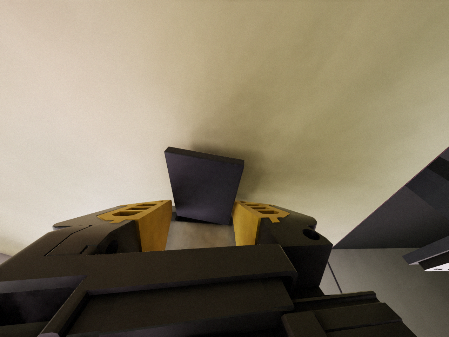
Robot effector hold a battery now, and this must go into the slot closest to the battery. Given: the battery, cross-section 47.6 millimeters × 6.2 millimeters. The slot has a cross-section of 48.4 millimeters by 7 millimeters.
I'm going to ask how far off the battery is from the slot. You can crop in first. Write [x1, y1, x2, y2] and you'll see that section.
[160, 130, 270, 240]
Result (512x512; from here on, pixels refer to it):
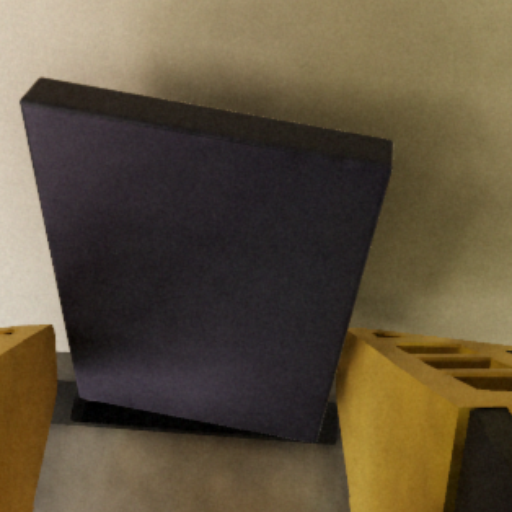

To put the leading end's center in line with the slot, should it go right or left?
Left

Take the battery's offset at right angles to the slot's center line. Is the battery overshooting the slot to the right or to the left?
right

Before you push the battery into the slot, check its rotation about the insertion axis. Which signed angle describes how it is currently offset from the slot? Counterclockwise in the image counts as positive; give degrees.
-7°

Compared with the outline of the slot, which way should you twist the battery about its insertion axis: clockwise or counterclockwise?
Twist it counterclockwise.

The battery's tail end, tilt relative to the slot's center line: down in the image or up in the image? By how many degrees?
Up, 16°
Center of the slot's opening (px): (195, 412)
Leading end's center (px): (200, 407)
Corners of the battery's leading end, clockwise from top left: (90, 371), (320, 416), (316, 445), (78, 399)
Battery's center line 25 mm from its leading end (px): (203, 333)

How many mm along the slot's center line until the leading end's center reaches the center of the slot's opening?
Hard to tell from nearly end-on: probably 0 to 5 mm. A look from the side would settle it.
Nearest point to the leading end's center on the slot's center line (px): (195, 409)
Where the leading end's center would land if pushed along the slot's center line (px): (200, 411)
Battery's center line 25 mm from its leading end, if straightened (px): (201, 370)
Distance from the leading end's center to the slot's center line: 1 mm
